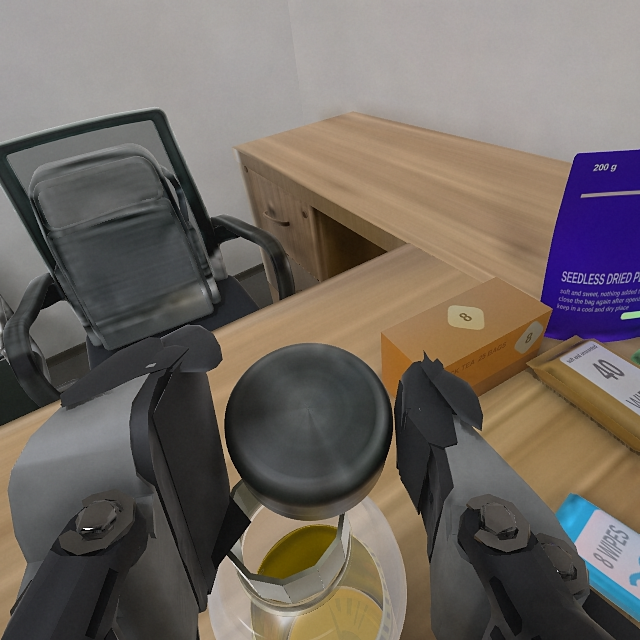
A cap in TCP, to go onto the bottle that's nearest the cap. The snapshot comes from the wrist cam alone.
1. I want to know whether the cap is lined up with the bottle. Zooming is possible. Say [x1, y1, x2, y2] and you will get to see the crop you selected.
[170, 320, 490, 640]
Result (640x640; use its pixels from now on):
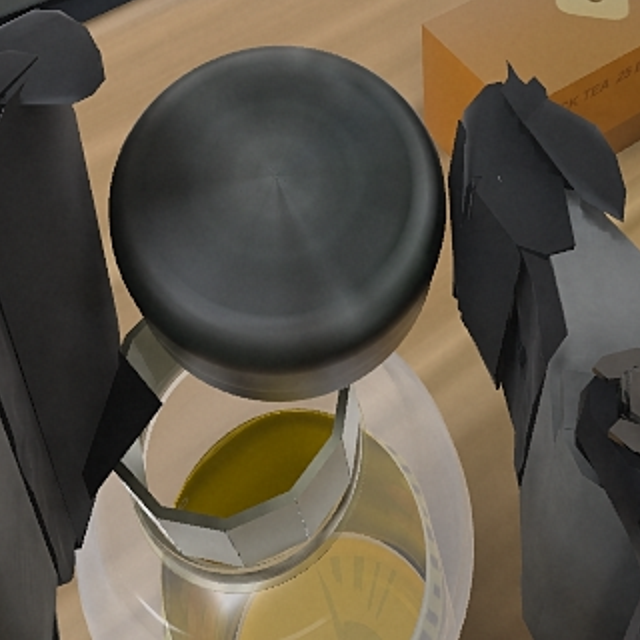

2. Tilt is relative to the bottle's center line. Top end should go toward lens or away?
away

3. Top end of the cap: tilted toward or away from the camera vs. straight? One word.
toward

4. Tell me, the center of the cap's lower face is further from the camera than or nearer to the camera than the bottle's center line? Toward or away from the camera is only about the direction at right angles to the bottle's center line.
further

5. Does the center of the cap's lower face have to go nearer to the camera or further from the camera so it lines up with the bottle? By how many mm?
nearer, 8.0 mm
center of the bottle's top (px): (226, 383)
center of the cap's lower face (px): (282, 236)
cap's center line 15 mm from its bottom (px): (277, 191)
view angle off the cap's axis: 21 degrees
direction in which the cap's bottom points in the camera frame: [0.02, 0.61, 0.79]
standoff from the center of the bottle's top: 17.1 mm
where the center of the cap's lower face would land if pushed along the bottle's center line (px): (297, 299)
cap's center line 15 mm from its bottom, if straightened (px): (266, 170)
